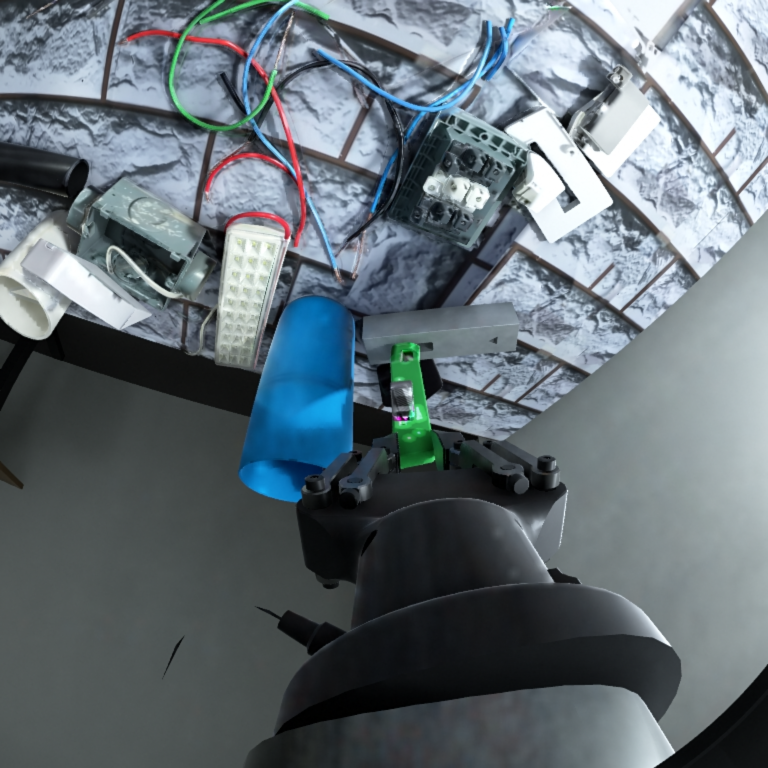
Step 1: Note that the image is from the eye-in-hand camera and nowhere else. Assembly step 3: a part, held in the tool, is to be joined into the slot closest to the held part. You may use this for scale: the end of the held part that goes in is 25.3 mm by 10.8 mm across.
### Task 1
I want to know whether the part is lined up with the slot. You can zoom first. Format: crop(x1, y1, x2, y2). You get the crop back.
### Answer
crop(320, 300, 490, 470)
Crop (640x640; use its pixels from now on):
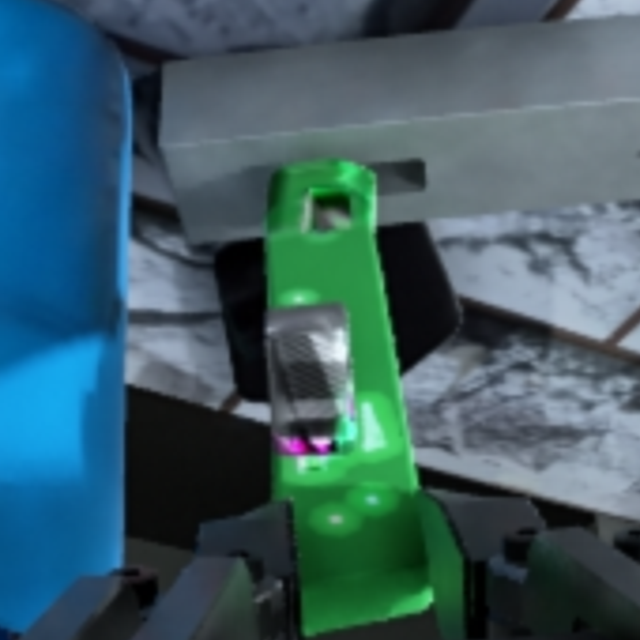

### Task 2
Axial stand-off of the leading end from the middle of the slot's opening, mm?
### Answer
2.6 mm

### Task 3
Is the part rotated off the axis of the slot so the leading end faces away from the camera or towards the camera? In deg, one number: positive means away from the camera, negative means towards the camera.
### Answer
21

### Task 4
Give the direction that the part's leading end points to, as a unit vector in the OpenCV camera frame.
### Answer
[0.02, -0.53, 0.85]

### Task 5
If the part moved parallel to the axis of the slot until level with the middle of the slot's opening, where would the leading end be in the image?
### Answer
[318, 169]

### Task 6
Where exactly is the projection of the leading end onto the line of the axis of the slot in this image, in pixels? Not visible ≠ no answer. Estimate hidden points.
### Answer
[372, 187]

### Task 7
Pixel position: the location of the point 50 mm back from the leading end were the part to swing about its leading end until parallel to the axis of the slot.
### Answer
[326, 344]

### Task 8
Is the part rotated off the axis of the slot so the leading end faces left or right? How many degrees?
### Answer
Left, 1°

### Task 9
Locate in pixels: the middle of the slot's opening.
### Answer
[372, 180]

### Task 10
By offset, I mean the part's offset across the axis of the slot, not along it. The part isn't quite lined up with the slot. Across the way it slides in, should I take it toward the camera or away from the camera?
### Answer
away

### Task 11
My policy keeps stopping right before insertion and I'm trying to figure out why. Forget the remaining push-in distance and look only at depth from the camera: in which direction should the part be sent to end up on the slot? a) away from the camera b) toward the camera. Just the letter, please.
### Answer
a

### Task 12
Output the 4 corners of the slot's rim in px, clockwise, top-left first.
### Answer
[315, 169], [424, 158], [427, 191], [321, 201]

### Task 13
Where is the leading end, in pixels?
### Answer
[319, 176]

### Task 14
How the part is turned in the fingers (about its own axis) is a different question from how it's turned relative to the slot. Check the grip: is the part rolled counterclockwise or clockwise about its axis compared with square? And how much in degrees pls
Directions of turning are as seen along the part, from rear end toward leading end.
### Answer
Counterclockwise, 1°

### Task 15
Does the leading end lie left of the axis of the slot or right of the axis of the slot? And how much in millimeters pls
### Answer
Left, 12.9 mm

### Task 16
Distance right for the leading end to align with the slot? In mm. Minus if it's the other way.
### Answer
12.9
